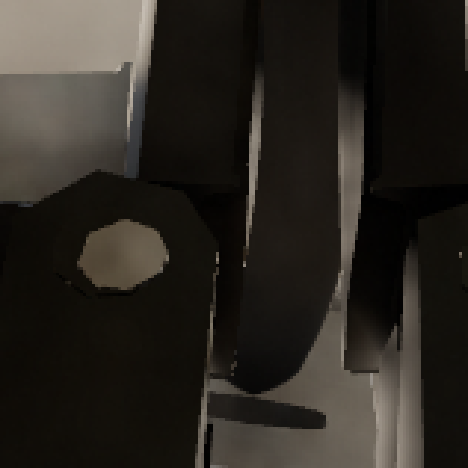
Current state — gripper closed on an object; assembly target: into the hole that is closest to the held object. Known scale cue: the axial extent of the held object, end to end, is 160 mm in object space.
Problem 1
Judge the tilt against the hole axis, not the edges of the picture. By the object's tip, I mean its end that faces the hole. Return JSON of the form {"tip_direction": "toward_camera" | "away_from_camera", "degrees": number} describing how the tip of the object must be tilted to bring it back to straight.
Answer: {"tip_direction": "toward_camera", "degrees": 23.4}
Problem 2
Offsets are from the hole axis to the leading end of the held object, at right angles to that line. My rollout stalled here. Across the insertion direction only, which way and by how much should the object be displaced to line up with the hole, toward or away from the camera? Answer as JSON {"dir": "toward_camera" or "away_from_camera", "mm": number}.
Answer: {"dir": "toward_camera", "mm": 2}
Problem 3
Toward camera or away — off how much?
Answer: 2 mm away from the camera.
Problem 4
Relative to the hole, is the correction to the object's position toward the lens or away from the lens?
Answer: Toward the lens
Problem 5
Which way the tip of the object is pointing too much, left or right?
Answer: It points too much to the right.
